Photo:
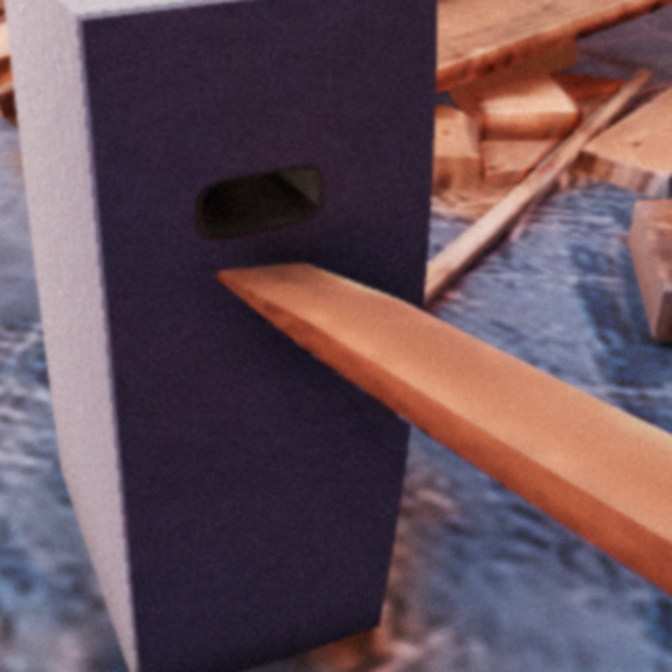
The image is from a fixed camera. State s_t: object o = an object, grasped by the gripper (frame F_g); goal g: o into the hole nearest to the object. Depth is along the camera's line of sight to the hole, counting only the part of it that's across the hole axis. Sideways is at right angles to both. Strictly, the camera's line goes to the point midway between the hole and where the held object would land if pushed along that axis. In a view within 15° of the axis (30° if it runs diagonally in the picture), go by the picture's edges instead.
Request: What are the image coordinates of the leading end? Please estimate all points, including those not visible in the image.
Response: (263, 270)

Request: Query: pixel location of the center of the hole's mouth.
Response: (261, 202)

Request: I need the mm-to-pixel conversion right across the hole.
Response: 10.9

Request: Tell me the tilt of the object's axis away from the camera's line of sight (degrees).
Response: 40 degrees

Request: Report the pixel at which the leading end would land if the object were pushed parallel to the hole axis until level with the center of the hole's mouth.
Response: (254, 261)

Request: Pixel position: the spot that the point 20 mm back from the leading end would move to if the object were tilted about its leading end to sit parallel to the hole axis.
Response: (366, 383)

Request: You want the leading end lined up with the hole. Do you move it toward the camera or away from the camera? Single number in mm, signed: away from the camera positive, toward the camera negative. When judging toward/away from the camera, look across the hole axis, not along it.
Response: -4

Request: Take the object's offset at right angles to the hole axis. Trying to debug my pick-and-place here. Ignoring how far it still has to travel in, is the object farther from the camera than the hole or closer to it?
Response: Farther

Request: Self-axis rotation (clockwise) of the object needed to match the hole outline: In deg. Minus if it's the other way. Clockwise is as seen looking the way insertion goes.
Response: -12

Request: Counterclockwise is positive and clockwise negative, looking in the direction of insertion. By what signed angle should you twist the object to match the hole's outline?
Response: +12°
